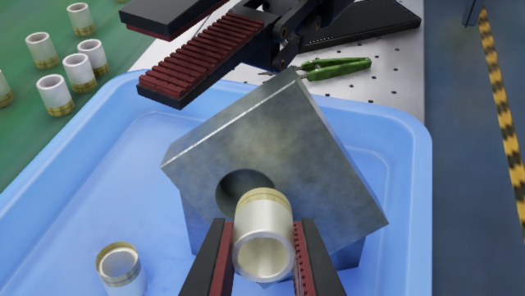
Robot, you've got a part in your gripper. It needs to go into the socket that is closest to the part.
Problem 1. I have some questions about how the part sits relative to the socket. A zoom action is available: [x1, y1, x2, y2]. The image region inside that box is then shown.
[180, 96, 380, 296]
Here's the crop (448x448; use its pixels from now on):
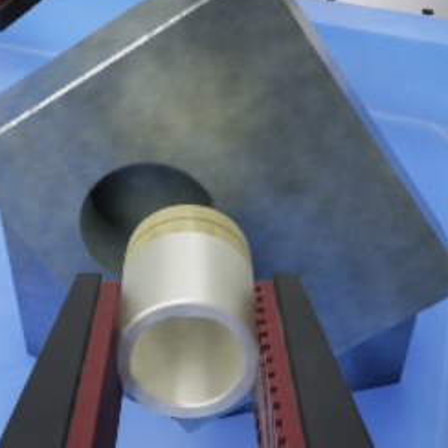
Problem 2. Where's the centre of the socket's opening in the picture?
x=148, y=224
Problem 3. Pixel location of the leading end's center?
x=188, y=258
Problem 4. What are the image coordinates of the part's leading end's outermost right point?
x=250, y=260
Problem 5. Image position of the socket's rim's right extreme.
x=217, y=227
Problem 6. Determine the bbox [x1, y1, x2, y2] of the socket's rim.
[79, 162, 217, 283]
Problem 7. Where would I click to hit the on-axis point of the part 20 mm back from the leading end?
x=187, y=323
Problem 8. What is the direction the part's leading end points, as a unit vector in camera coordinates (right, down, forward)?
[0.01, -0.41, 0.91]
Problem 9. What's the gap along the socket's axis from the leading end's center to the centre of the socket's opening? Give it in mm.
16 mm
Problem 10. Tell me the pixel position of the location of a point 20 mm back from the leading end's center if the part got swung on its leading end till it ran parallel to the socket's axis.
x=188, y=323
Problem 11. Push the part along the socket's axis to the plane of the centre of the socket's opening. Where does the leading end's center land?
x=187, y=216
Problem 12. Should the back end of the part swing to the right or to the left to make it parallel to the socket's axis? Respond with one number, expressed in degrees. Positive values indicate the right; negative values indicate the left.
0.3
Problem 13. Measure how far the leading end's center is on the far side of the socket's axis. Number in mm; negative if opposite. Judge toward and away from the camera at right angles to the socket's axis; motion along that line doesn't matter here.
-2
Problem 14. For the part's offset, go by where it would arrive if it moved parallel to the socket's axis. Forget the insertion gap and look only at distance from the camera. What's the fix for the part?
Move it away from the camera.
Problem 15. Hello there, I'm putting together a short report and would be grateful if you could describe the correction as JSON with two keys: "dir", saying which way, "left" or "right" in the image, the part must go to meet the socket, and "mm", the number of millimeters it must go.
{"dir": "left", "mm": 8}
